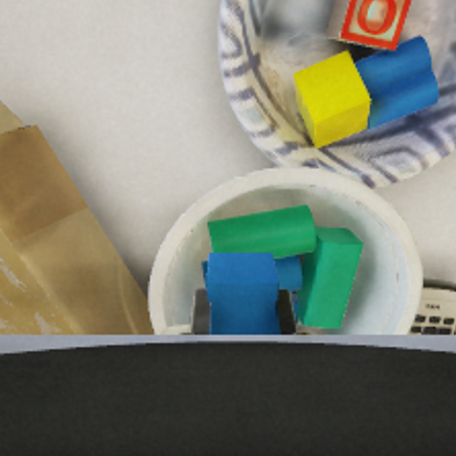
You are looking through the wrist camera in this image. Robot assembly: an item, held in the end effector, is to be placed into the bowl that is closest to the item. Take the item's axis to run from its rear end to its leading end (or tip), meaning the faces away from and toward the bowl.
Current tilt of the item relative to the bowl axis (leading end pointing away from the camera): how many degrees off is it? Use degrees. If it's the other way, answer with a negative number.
-0.1

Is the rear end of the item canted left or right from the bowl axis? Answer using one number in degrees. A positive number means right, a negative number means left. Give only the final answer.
-1.1

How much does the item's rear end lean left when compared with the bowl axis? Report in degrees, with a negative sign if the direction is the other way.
1.1

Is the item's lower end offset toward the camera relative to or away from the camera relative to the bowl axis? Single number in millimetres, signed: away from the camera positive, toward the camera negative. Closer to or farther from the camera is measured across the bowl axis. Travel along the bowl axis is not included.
-20

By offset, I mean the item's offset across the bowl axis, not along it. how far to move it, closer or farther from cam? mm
farther, 20 mm

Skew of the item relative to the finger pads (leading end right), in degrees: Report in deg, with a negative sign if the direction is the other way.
-0.7

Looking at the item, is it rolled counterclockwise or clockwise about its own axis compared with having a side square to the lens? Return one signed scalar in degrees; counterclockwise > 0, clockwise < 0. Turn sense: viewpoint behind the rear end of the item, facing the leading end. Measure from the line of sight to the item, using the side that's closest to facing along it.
-3.4

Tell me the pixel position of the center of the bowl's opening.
[285, 302]

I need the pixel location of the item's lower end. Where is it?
[239, 305]

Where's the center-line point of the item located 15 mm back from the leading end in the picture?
[240, 323]

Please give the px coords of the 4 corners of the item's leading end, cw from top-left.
[208, 251], [272, 251], [267, 353], [210, 354]

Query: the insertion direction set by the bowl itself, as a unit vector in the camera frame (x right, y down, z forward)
[-0.04, -0.45, 0.89]

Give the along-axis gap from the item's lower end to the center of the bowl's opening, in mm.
26

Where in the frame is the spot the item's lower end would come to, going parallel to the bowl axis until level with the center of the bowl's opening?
[237, 280]
